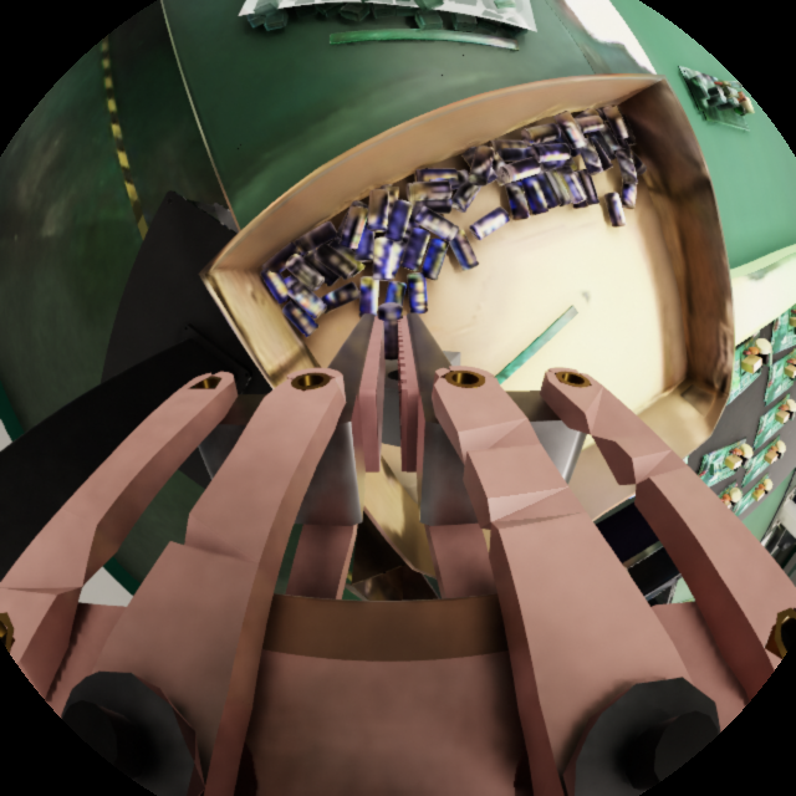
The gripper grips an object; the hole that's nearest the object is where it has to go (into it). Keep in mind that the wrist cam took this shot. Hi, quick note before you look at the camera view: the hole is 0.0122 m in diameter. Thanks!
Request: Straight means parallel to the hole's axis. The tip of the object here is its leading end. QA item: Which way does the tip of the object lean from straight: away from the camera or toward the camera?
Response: The tip leans 10.4° away from the camera.
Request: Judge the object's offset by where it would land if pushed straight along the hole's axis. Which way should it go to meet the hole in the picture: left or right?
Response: Right
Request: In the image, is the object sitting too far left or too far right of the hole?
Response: Left
